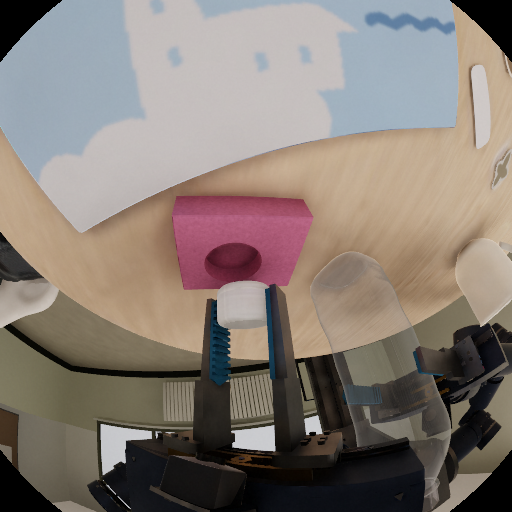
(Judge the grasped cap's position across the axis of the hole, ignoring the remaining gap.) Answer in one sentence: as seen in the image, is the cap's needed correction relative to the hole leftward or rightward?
Its needed correction is leftward.

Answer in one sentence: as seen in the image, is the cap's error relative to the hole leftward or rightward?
Its error is rightward.

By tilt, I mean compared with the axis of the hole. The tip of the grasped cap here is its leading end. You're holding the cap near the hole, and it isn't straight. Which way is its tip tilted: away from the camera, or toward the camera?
toward

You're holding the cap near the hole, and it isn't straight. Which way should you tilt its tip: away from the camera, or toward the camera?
away

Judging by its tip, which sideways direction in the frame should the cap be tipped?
Left

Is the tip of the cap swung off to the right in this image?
Yes.

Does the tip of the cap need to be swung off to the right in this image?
No.

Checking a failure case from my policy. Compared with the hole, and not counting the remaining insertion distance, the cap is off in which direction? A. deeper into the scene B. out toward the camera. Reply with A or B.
A

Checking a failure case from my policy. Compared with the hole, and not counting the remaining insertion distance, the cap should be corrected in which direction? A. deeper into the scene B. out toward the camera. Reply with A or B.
B
